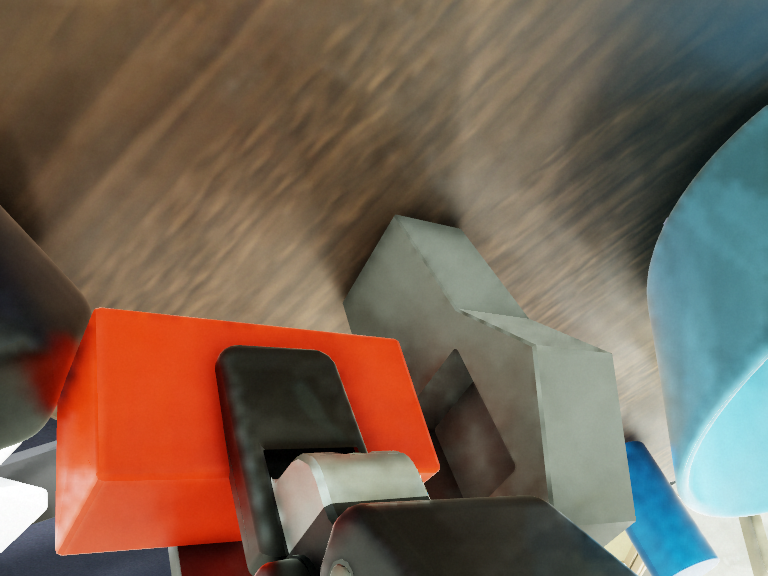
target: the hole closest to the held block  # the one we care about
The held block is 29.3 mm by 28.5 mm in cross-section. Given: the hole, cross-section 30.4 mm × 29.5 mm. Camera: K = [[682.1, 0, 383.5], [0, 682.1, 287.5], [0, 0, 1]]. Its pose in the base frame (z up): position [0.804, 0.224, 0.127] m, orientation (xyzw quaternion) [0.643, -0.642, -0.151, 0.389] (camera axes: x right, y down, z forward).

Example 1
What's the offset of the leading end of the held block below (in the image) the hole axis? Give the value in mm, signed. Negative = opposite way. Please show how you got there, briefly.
Leading end at [383, 435], hole at [447, 445]
Gap along the axis ≈ 14.4 mm
Pushed straight in, it lands at [439, 436]
Its miss has a component of 9.8 px toward the top of the picture
Scale that way ≈ 4.77 px/mm
Offset = 9.8 / 4.77 = 2.1 mm
Answer: -2.1
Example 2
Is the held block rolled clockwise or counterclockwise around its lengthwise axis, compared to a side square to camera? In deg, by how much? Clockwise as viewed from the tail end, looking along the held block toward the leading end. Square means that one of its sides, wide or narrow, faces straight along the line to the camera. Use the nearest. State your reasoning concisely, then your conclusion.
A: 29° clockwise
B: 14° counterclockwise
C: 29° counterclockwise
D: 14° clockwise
Across its leading end, its midline runs from [366, 374] to [403, 503]
Square to the camera, that would run from [384, 363] to [382, 509]
So it's rolled about 29° counterclockwise
Answer: C
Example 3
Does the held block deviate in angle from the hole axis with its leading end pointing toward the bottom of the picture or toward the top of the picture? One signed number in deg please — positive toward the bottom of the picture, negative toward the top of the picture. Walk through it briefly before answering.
Leading end at [383, 435]
50 mm back along its center line: [134, 432]
If it were straight, that would be at [132, 431]
The difference has a component of 1.1 px toward the bottom of the picture
At about 6.16 px/mm, that's 1.1 / 6.16 = 0.2 mm
Its tail end leans asin(0.2 / 50) = 0° that way
Answer: 0
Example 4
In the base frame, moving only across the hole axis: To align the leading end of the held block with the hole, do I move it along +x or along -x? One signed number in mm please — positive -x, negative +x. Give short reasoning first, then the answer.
Move toward the bottom of the picture ≈ 2.1 mm, along [-0.54, 0.20, 0.82]
Move to the far side ≈ -2.9 mm, along [-0.76, 0.28, -0.58]
x: 2.1 × -0.54 + -2.9 × -0.76 = 1.1 mm
Answer: -1.1
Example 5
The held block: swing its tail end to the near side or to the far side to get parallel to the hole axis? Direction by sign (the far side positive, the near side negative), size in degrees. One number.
+1
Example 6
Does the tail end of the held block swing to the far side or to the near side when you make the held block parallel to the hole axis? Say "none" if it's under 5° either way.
none
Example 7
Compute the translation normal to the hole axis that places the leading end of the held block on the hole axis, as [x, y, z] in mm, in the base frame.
[1.1, -0.4, 3.4]
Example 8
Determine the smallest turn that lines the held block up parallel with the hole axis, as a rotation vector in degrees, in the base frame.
[-1, 0, 1]
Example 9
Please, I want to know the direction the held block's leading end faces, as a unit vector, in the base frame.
[-0.36, -0.93, -0.02]
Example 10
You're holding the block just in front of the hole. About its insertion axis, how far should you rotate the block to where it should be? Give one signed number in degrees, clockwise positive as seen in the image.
-7°
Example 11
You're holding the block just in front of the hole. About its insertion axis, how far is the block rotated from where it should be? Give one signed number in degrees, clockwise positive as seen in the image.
+7°
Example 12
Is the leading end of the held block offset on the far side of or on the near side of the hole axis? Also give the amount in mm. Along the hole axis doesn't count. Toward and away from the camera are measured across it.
2.9 mm to the far side
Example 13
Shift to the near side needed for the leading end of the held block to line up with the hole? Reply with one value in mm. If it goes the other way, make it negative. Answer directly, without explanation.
+2.9
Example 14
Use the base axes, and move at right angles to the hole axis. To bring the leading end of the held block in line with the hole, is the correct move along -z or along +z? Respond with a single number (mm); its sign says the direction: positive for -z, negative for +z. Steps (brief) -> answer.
Move toward the bottom of the picture ≈ 2.1 mm, along [-0.54, 0.20, 0.82]
Move to the far side ≈ -2.9 mm, along [-0.76, 0.28, -0.58]
z: 2.1 × 0.82 + -2.9 × -0.58 = 3.4 mm
Answer: -3.4
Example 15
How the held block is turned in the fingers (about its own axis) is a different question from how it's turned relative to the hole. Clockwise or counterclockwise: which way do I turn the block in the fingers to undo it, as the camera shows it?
counterclockwise
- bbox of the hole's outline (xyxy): [393, 346, 517, 548]
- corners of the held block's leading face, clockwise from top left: [399, 337], [444, 469], [367, 532], [336, 407]
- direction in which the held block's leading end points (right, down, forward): [0.83, 0.13, 0.55]
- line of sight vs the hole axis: 52°
